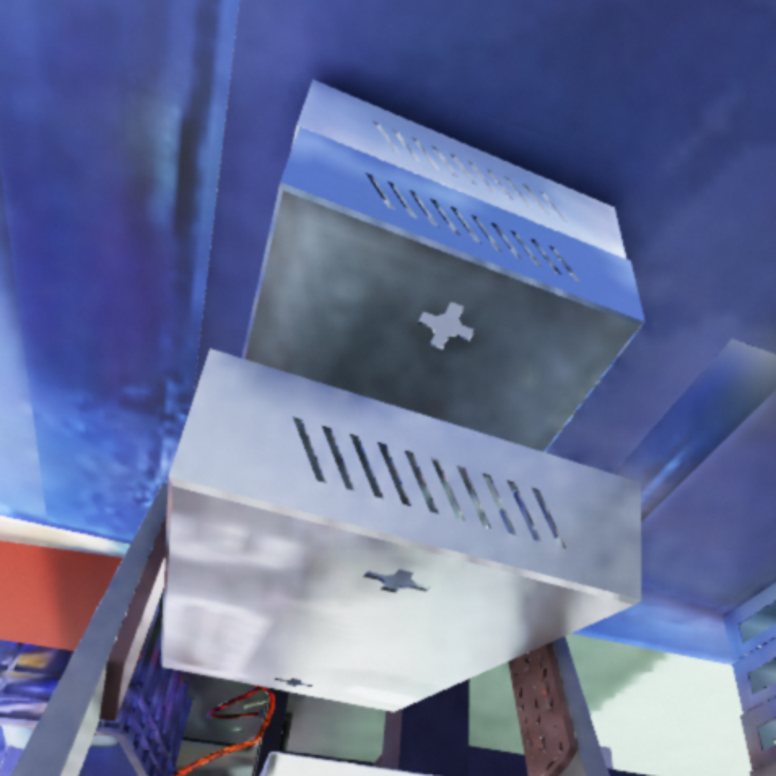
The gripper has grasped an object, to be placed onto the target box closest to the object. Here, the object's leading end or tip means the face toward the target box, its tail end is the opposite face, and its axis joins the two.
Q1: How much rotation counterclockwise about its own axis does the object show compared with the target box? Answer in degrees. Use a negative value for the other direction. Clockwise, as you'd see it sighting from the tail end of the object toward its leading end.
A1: 0
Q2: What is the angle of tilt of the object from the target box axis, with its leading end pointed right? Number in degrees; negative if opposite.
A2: +3
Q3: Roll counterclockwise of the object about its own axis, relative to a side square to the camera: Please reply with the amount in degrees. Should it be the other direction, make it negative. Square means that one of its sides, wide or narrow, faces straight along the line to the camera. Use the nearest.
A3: -10
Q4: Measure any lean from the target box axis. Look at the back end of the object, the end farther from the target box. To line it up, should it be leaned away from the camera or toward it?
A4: Toward it
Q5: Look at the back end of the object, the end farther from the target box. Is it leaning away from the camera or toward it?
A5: Away
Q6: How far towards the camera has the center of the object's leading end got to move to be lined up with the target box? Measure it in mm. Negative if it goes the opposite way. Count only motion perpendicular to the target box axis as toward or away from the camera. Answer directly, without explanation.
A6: +6
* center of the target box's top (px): [370, 475]
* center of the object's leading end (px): [345, 554]
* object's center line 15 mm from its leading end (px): [337, 601]
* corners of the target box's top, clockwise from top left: [278, 182], [647, 323], [416, 623], [193, 571]
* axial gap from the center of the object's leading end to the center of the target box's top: 28 mm
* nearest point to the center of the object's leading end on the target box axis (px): [361, 545]
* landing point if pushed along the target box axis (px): [355, 485]
